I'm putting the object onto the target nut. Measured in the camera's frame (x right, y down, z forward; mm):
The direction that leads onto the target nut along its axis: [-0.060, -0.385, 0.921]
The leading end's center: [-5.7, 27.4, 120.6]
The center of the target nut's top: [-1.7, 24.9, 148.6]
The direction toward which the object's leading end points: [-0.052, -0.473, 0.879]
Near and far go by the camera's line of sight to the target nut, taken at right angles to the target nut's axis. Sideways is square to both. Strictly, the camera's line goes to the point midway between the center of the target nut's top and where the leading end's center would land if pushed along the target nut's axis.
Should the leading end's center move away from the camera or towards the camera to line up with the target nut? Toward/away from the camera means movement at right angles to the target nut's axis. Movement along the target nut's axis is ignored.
away
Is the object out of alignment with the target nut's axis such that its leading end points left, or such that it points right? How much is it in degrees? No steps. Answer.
right, 1°
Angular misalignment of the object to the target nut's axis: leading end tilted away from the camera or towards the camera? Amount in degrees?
towards, 6°
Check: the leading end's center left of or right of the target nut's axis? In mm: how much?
left, 5.3 mm
